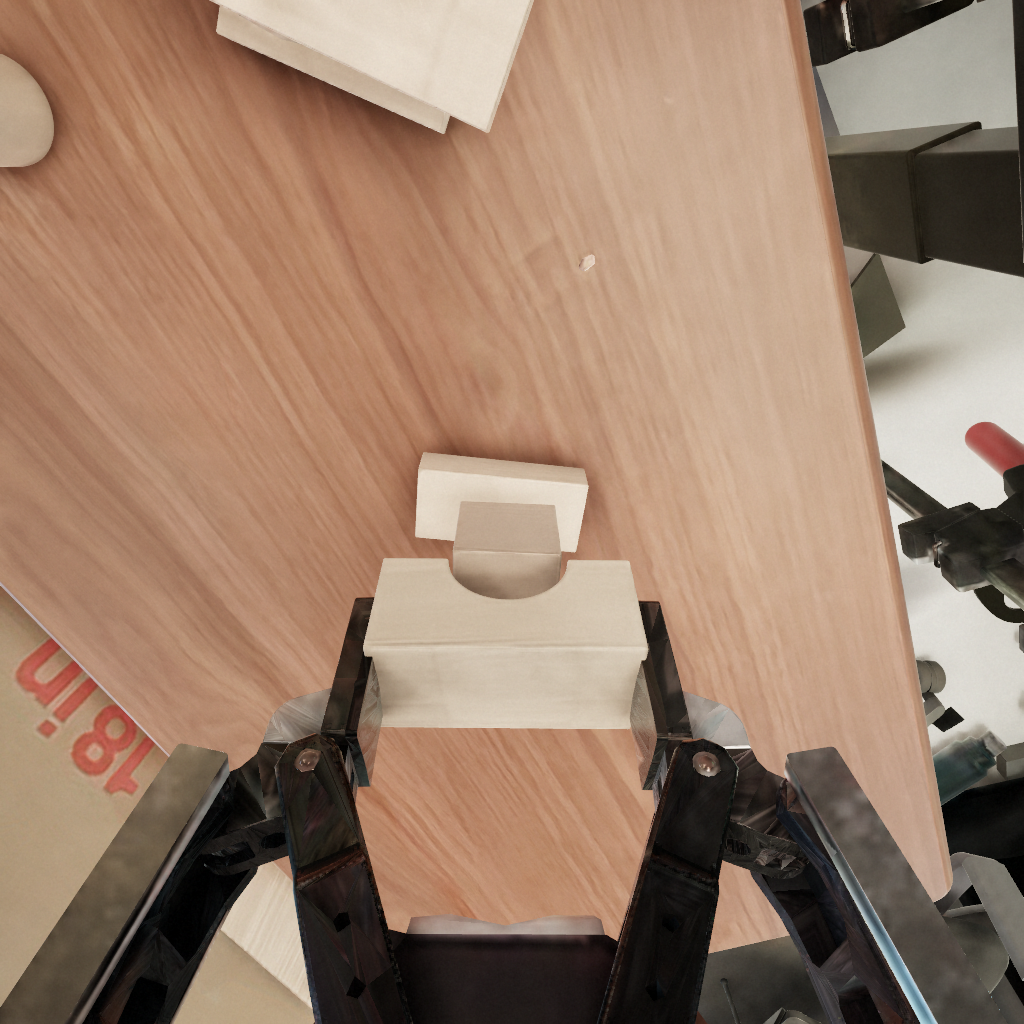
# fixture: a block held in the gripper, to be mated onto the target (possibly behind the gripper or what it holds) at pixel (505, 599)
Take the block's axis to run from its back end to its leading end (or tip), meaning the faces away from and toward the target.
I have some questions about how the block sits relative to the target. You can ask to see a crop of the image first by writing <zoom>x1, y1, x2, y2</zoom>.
<zoom>300, 410, 630, 740</zoom>
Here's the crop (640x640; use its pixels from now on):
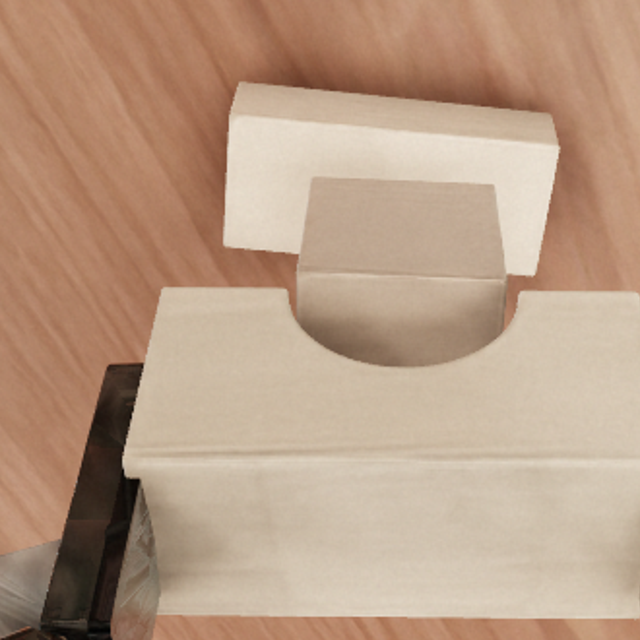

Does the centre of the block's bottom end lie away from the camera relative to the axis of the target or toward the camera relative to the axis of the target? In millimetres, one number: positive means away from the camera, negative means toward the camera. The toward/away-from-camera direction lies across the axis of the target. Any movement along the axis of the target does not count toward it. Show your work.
Leading end at (399, 368), target at (397, 367)
Gap along the axis ≈ 6.7 mm
Pushed straight on, it lands at (400, 339)
Its miss has a component of 28.1 px toward the camera
Scale that way ≈ 5.84 px/mm
Offset = 28.1 / 5.84 = 4.8 mm
Answer: -4.8

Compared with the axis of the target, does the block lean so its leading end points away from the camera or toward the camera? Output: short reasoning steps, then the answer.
If it were straight, the block would be seen about 36° from end-on
It's seen about 45° from end-on
Its back end leans 45 - 36 = 9° away from the camera, so its leading end points toward the camera
Answer: toward

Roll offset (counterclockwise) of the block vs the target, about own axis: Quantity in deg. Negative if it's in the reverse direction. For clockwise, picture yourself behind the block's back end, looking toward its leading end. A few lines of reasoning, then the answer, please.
Across its leading end, its midline runs from (173, 366) to (625, 370)
Matched to the target, that would run from (172, 361) to (624, 374)
So it's rolled about 1° counterclockwise
Answer: 1

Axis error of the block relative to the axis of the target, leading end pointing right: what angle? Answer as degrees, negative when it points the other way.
0

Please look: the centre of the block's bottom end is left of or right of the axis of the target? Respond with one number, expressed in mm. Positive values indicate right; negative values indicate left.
0.3

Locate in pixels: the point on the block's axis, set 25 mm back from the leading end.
(398, 518)

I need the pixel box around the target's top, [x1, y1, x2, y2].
[293, 272, 510, 454]

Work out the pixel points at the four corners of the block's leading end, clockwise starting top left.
(161, 284), (639, 289), (612, 443), (183, 439)

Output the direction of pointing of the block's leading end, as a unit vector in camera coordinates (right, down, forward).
[0.00, -0.60, 0.80]

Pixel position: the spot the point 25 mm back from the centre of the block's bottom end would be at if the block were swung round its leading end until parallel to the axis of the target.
(398, 495)

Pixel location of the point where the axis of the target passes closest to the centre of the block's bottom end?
(397, 396)
